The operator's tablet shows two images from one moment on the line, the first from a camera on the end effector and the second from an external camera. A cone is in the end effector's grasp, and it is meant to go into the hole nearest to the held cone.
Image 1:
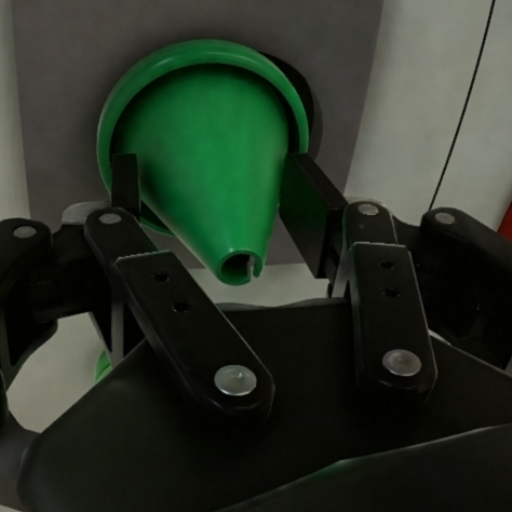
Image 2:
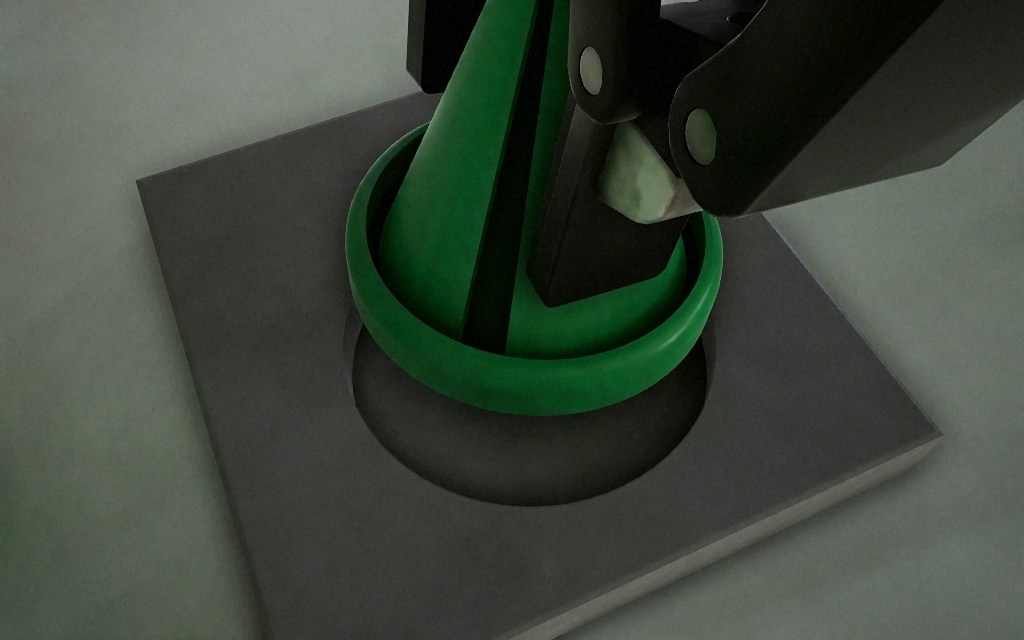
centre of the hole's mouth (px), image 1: (227, 142)
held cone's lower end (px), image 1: (201, 139)
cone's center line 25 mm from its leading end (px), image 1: (212, 176)
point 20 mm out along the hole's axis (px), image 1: (238, 174)
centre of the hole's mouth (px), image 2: (529, 330)
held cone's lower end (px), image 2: (532, 259)
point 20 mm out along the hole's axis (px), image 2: (529, 267)
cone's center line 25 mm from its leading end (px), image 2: (542, 164)
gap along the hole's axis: 0.0066 m
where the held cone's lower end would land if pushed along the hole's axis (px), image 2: (532, 279)
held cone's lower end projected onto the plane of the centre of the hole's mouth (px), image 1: (198, 129)
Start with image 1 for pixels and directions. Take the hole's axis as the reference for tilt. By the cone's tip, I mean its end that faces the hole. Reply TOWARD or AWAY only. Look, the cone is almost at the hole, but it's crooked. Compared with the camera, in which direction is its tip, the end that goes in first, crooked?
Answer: AWAY
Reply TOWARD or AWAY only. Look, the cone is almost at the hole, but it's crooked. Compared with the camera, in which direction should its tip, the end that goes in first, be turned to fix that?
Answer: TOWARD
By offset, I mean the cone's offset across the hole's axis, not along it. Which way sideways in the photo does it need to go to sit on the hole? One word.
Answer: right
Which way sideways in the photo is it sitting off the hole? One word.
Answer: left
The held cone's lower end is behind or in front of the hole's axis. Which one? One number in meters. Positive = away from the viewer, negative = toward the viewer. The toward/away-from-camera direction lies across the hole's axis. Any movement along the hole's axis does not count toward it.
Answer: -0.0089
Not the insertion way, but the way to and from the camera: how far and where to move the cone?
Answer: 8.9 mm farther from the camera
